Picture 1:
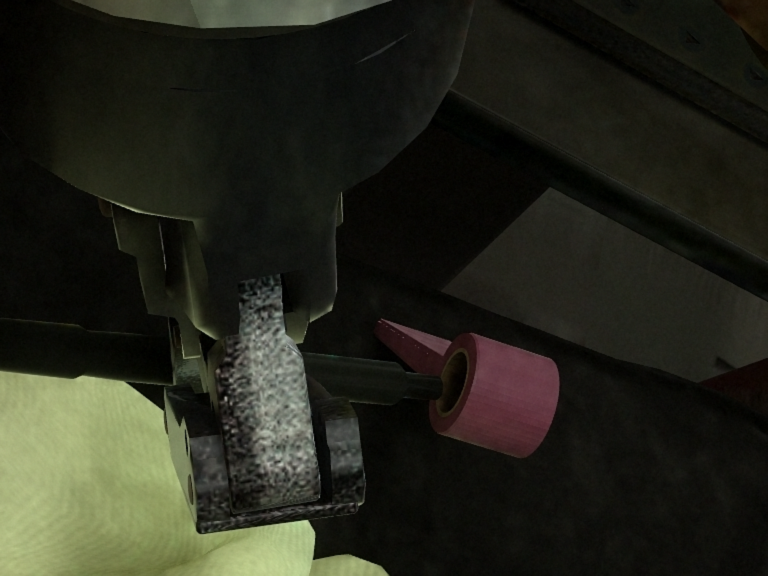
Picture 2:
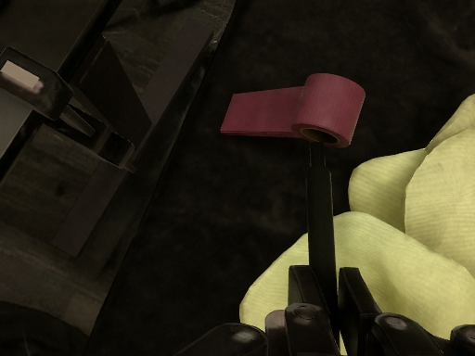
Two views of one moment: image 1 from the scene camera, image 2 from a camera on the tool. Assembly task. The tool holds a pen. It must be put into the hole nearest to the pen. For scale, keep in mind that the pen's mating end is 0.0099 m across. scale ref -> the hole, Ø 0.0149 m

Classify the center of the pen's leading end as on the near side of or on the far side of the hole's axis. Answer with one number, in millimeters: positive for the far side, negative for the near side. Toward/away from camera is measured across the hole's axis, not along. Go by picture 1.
3.2
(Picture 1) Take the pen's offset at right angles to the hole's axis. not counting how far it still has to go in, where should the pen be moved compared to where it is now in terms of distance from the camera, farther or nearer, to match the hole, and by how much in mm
nearer, 3.2 mm
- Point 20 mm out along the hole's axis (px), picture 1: (375, 358)
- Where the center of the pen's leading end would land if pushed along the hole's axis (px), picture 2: (318, 138)
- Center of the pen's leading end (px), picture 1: (435, 387)
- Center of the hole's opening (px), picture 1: (452, 382)
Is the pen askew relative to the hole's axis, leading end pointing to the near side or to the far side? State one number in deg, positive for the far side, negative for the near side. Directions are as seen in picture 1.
19
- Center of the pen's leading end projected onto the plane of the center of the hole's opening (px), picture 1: (444, 390)
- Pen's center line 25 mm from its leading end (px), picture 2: (319, 202)
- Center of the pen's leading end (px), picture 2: (316, 144)
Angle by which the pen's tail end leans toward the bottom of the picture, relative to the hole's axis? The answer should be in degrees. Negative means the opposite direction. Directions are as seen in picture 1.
9
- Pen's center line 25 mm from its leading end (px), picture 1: (350, 379)
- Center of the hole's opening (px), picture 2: (319, 136)
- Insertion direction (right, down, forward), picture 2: [0.33, -0.93, 0.15]
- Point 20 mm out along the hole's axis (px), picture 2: (304, 182)
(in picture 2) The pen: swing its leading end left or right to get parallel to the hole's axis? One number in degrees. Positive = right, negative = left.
19
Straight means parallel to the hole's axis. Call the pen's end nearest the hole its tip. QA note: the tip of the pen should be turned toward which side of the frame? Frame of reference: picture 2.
Right
